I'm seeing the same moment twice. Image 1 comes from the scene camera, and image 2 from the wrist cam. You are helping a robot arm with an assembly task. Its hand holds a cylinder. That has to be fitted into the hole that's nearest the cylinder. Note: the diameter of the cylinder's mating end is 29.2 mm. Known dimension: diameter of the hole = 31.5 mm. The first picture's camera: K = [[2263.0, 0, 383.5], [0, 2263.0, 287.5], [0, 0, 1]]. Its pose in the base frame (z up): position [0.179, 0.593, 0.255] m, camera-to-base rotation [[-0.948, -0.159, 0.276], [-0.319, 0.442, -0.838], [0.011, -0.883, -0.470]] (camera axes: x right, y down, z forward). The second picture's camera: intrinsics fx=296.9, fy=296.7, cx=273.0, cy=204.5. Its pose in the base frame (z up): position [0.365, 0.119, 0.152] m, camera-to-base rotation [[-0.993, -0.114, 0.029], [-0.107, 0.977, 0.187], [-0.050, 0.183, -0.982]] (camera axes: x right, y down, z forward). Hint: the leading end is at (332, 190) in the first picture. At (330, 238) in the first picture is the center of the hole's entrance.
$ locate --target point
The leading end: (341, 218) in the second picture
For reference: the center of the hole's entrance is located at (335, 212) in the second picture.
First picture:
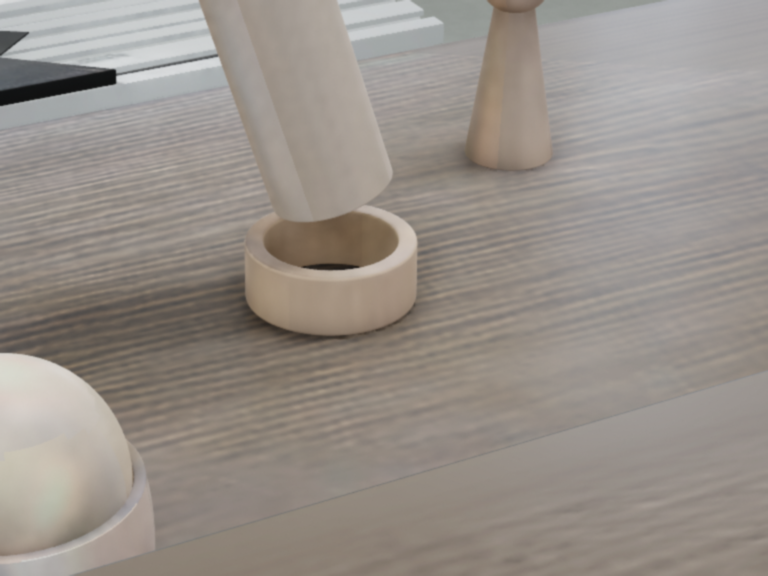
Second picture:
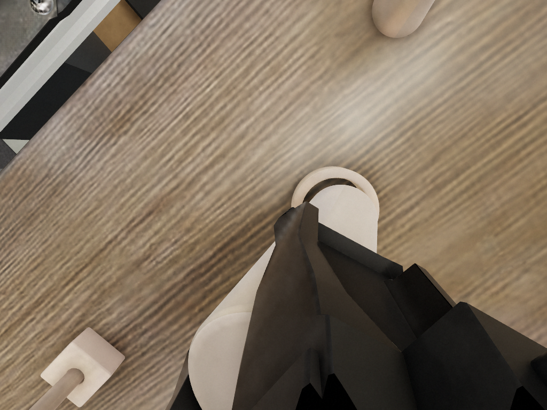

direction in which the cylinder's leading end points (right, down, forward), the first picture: [0.28, 0.84, 0.47]
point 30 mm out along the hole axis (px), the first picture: (330, 121)
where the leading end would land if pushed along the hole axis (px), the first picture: (332, 238)
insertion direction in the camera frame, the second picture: [0.05, -0.18, 0.98]
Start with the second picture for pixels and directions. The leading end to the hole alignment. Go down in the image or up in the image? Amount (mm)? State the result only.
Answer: 0 mm
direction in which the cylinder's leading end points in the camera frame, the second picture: [0.33, -0.25, 0.91]
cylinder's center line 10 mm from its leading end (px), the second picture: (337, 225)
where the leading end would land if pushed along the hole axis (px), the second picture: (336, 212)
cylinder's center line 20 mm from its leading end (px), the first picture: (307, 115)
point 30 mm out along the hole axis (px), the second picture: (348, 228)
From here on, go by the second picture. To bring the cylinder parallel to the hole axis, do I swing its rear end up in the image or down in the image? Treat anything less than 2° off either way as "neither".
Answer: up
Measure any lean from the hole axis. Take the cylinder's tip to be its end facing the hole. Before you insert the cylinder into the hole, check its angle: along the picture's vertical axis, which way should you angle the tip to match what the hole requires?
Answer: Down
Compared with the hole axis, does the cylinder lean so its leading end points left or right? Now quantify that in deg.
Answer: 16.4° right
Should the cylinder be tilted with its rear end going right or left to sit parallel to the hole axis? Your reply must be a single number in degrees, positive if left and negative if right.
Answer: -16.4
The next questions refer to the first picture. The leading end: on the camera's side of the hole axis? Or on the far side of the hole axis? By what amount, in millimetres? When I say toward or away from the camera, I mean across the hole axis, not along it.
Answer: 0 mm
